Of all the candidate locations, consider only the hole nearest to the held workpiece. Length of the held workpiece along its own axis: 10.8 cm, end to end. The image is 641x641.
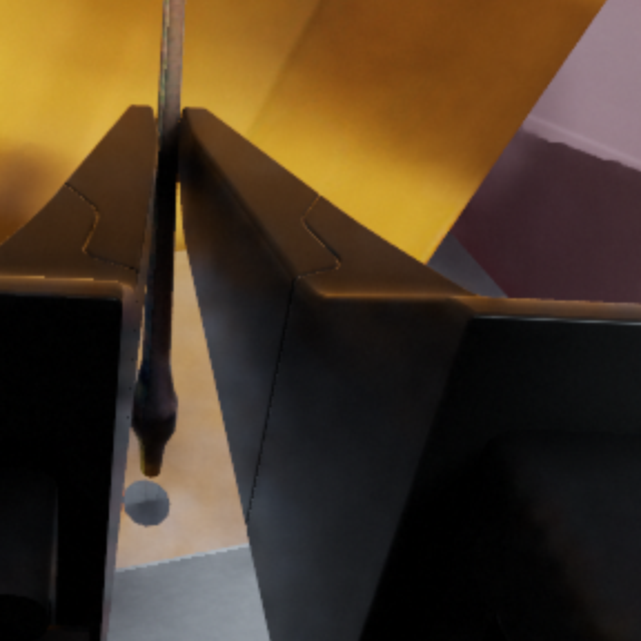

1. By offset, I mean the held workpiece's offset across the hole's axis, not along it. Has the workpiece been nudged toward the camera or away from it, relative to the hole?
Toward it

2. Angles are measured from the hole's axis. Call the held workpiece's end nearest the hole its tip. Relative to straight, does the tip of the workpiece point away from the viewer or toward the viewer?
toward

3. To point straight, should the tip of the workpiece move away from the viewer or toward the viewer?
away

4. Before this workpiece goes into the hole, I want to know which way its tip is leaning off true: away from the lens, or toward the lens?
Toward the lens
